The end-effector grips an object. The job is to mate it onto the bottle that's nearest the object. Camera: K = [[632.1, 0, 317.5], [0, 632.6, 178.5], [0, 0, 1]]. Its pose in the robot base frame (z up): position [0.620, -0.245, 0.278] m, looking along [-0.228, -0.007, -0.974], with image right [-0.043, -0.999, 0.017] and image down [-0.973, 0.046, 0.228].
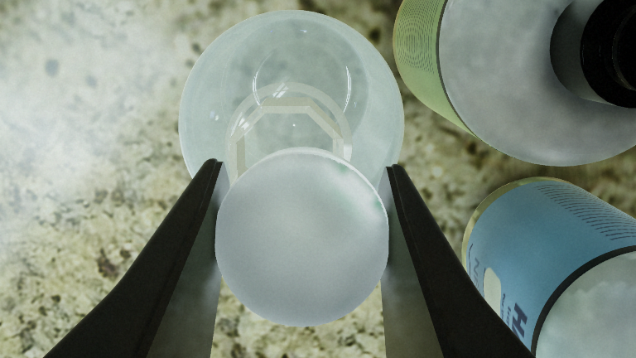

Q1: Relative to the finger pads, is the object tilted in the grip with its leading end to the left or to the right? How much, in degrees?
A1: 0°

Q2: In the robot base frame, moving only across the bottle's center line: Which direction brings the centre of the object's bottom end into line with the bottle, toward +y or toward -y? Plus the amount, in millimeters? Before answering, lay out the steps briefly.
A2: Move to the right ≈ -3.2 mm, along [-0.04, -1.00, 0.00]
Move toward the bottom of the picture ≈ -10.4 mm, along [-1.00, 0.04, 0.00]
y: -3.2 × -1.0 + -10.4 × 0.04 = 2.8 mm
Answer: +y, 2.8 mm

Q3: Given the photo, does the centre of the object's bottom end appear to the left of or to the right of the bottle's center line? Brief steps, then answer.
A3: Leading end at (303, 224), bottle at (286, 162)
Gap along the axis ≈ 6.6 mm
Pushed straight on, it lands at (303, 214)
Its miss has a component of 16.5 px to the right
Scale that way ≈ 5.14 px/mm
Offset = 16.5 / 5.14 = 3.2 mm
Answer: right

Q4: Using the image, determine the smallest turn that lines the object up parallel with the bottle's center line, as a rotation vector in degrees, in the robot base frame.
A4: [0, -9, 0]

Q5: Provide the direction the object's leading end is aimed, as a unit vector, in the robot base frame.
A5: [-0.16, 0.01, -0.99]

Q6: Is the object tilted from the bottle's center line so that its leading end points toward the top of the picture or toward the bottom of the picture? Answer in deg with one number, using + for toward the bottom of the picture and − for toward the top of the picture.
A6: 9

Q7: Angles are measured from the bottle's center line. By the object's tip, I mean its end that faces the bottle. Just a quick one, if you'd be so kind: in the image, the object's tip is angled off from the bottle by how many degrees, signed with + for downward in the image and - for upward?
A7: +9°

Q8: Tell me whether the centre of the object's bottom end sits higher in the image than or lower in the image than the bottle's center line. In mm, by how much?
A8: lower, 10.4 mm

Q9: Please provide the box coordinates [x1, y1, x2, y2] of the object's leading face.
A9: [225, 146, 380, 300]

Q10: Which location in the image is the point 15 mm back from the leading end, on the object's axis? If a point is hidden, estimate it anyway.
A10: (302, 237)

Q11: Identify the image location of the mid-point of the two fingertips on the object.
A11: (297, 172)

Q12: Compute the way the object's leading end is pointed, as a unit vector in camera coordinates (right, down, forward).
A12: [-0.02, -0.07, 1.00]

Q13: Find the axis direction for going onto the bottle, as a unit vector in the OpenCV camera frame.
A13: [-0.02, -0.23, 0.97]

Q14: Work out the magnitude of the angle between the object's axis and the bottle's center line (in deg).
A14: 9°
